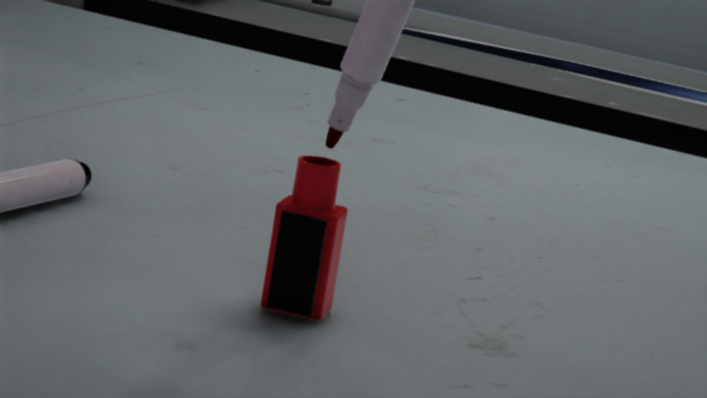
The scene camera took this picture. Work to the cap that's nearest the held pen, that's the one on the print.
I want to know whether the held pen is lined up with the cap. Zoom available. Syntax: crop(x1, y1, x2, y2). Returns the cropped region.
crop(290, 30, 470, 210)
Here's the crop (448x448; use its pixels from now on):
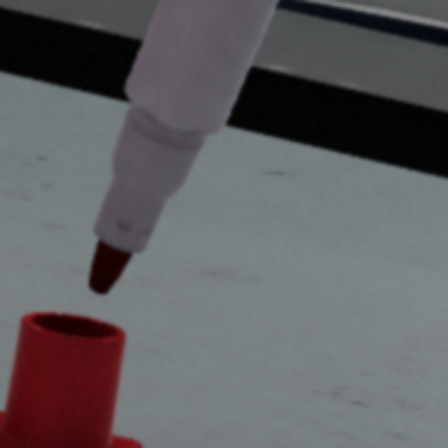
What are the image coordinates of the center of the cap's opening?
(73, 326)
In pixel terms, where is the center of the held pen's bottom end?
(97, 290)
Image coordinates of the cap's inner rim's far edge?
(75, 316)
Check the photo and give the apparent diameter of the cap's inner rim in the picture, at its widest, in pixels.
86 px
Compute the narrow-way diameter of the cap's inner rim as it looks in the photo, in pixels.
19 px
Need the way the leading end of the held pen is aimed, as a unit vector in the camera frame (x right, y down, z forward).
[-0.36, 0.84, 0.41]
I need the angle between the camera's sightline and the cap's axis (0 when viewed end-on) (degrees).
77 degrees
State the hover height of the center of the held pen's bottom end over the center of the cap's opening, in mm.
2 mm
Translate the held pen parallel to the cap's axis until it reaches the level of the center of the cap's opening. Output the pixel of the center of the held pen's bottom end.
(92, 318)
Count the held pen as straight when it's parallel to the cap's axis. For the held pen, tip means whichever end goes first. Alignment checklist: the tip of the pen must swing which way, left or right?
right
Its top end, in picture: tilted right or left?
right
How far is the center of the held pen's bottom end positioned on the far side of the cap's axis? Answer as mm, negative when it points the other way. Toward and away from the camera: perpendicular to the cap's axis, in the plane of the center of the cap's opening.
4
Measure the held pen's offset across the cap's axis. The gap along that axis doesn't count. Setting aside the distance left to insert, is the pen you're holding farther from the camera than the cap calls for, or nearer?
Farther
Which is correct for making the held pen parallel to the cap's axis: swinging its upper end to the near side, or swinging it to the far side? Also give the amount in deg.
Far side, 11 degrees
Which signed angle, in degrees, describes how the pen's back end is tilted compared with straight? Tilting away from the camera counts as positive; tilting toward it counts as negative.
-11°
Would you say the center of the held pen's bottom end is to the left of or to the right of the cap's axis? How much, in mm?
Right, 2 mm
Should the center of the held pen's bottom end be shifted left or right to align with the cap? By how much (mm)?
Left, 2 mm
